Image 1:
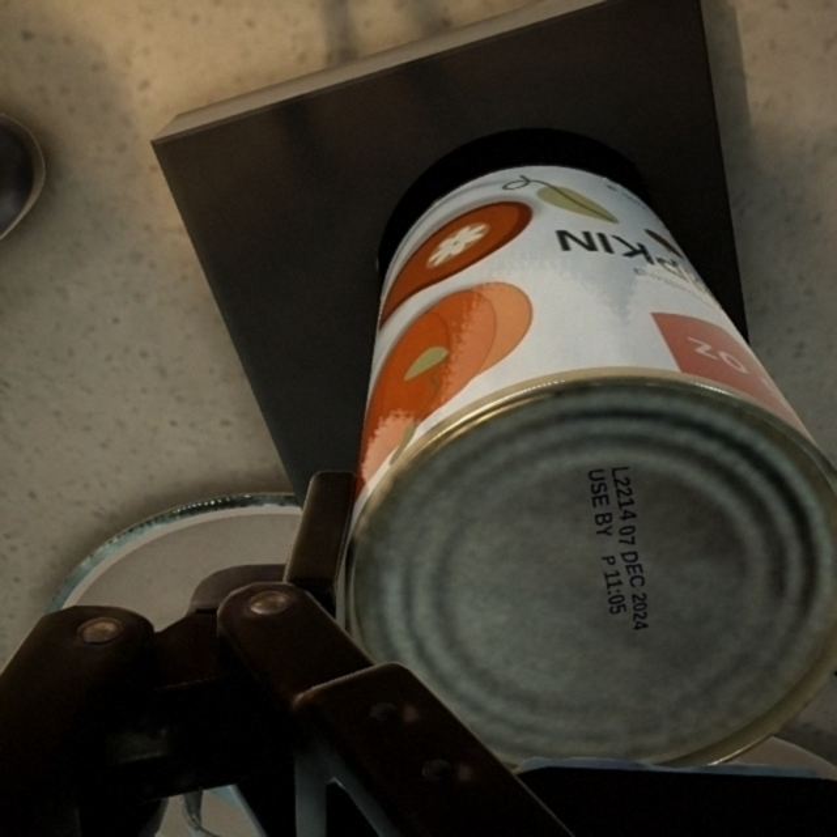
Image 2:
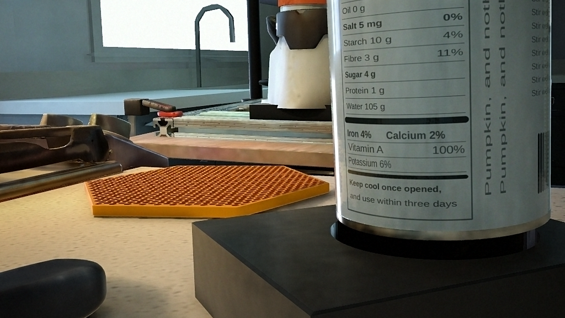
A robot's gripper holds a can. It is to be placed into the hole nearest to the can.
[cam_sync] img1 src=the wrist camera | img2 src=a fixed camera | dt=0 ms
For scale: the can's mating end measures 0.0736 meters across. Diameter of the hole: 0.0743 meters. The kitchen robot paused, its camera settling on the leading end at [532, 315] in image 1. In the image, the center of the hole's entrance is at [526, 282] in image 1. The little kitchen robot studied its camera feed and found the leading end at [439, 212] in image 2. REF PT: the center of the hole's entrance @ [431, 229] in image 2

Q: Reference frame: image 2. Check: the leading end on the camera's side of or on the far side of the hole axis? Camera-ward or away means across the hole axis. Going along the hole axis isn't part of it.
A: camera's side
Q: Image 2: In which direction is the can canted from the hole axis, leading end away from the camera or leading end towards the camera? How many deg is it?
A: 1 degree away
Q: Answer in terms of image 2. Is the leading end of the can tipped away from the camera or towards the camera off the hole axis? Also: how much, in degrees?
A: 1 degree away
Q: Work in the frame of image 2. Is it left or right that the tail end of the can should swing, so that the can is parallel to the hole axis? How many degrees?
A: 2 degrees right
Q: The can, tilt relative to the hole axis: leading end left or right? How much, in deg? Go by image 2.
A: 2 degrees right
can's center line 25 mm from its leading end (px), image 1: [542, 358]
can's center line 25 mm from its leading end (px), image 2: [437, 143]
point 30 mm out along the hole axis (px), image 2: [431, 148]
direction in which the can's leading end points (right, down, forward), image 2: [0.06, 0.99, 0.14]
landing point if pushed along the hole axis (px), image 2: [439, 233]
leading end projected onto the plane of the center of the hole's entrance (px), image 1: [528, 304]
